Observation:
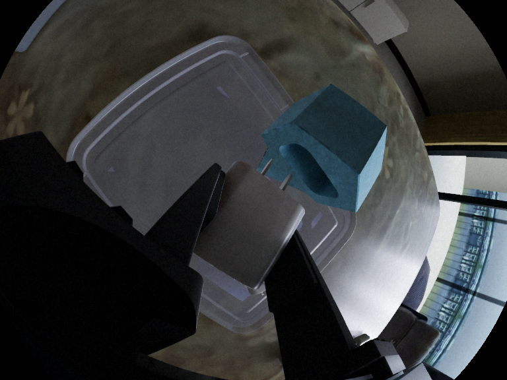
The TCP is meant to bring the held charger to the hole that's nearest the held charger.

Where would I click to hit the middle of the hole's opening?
[308, 172]
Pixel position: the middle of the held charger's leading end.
[281, 167]
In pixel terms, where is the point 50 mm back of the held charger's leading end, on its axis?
[227, 249]
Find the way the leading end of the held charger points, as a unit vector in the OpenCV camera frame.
[0.54, -0.79, 0.30]
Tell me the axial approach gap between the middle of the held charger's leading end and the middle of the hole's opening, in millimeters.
13 mm
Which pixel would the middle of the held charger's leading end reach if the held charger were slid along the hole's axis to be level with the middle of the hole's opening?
[296, 151]
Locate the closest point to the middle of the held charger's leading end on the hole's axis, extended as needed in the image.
[296, 187]
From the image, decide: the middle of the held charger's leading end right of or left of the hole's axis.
Left
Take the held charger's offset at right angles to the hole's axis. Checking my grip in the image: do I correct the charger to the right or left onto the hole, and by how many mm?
Right, 14 mm
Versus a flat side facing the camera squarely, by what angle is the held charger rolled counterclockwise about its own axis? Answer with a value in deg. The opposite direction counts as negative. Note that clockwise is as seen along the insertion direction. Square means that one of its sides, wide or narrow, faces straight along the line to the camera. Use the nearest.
-11
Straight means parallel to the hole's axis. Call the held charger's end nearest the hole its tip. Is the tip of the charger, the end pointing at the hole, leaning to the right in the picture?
No
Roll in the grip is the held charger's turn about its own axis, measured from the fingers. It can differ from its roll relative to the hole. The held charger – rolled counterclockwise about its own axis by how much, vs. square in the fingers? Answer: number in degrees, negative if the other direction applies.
10
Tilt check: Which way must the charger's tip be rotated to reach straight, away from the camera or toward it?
The tip must be rotated 7° toward the camera.
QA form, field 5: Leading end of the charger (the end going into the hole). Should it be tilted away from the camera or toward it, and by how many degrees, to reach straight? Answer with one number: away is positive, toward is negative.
-7°
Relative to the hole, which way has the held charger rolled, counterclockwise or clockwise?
Counterclockwise
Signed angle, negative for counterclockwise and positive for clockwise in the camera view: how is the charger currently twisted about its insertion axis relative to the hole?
-13°
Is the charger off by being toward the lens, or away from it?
Toward the lens, 10 mm.
